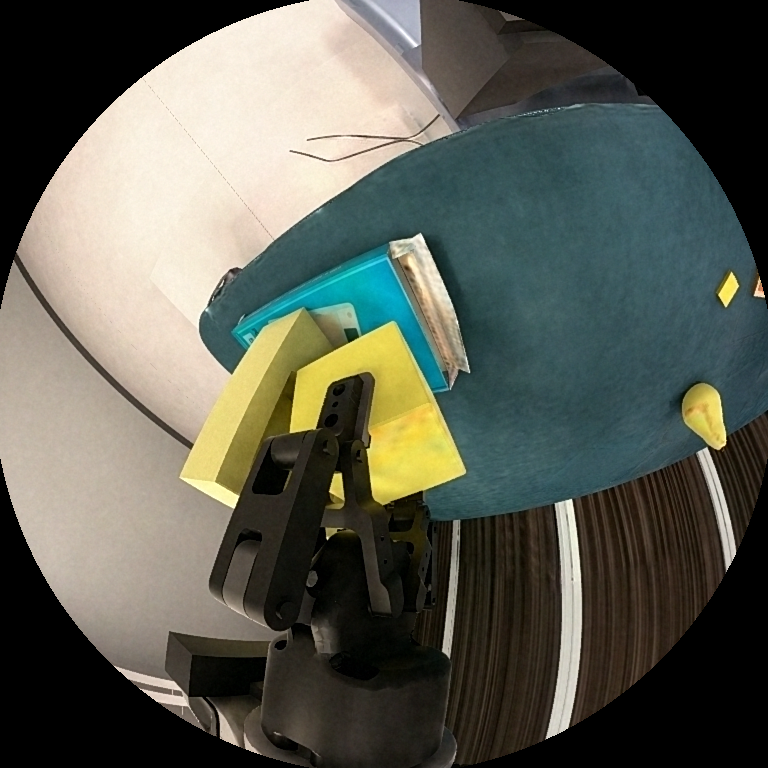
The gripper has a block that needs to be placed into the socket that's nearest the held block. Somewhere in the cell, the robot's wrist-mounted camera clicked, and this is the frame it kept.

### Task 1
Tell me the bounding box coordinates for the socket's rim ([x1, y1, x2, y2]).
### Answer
[249, 368, 348, 516]
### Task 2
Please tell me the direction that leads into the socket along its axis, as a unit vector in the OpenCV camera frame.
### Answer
[-0.90, 0.21, 0.39]
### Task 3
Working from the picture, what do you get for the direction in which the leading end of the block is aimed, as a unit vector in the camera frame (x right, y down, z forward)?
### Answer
[-0.89, 0.43, 0.16]
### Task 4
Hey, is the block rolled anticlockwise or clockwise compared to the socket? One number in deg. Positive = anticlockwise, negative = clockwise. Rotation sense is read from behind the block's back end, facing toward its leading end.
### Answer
0
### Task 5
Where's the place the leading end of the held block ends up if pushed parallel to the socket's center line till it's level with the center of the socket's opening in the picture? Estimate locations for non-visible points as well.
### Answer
[309, 445]
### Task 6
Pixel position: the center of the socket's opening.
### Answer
[309, 446]
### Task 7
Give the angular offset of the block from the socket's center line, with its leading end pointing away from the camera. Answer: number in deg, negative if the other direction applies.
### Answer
-10
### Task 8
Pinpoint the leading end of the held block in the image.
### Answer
[327, 443]
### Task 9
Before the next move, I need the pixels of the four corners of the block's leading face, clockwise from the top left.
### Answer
[294, 371], [351, 431], [362, 512], [285, 465]
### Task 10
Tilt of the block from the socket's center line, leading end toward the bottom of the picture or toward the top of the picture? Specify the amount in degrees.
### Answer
Down, 15°
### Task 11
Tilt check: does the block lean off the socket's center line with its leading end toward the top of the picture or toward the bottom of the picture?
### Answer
Down
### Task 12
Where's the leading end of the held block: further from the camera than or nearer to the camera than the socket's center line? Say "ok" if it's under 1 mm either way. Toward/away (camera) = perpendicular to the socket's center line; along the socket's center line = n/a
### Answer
ok
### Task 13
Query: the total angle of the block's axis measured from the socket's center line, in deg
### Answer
18°
